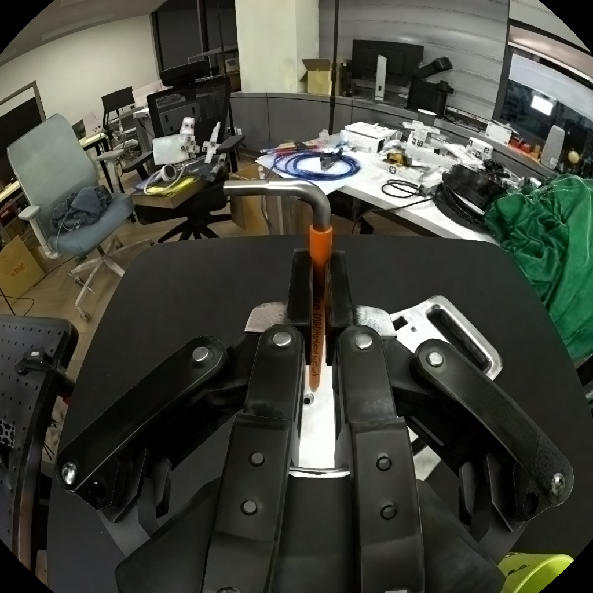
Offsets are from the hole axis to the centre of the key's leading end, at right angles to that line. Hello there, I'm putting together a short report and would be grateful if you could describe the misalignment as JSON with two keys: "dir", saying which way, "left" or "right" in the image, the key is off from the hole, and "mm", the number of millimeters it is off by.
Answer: {"dir": "right", "mm": 5}

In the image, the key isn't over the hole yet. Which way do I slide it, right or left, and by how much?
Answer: Left, 5 mm

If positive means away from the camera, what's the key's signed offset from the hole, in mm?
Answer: -4 mm
